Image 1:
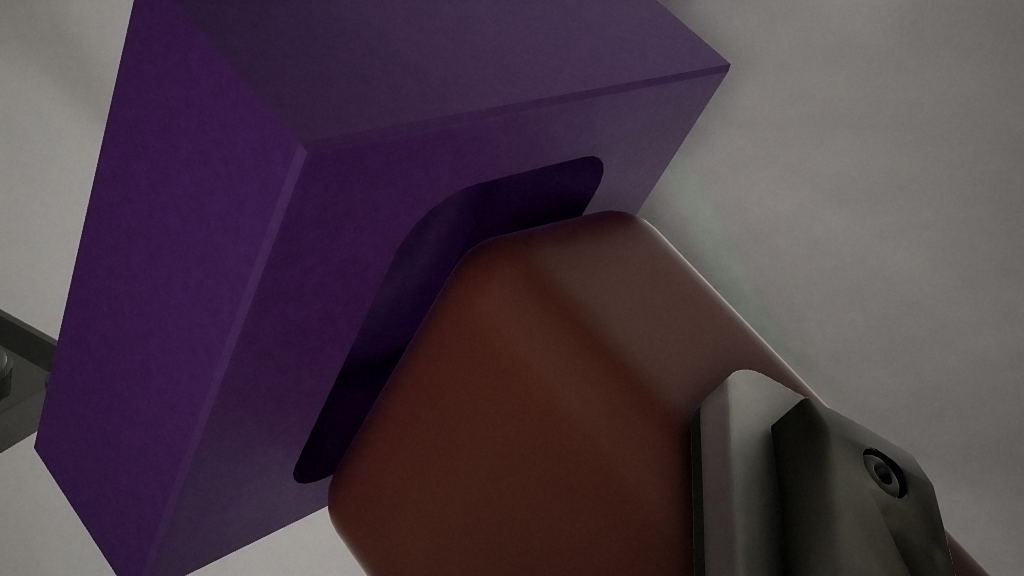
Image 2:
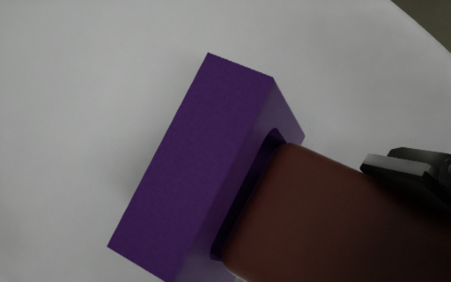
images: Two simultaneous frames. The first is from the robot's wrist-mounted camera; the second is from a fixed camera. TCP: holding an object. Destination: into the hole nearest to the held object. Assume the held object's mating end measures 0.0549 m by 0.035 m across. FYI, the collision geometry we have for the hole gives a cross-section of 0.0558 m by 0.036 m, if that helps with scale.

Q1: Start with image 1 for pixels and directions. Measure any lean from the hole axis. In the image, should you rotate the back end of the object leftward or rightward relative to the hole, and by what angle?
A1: Rightward, 2°
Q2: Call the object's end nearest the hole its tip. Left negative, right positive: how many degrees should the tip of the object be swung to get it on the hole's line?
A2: -2°
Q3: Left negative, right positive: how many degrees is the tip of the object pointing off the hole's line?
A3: 2°
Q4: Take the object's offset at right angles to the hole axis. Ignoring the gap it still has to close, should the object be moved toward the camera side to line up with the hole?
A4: Yes
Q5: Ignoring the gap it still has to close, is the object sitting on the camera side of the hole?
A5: No
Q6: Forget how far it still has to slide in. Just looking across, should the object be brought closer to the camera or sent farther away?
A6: closer
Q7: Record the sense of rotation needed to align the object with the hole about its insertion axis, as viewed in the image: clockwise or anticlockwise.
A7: anticlockwise
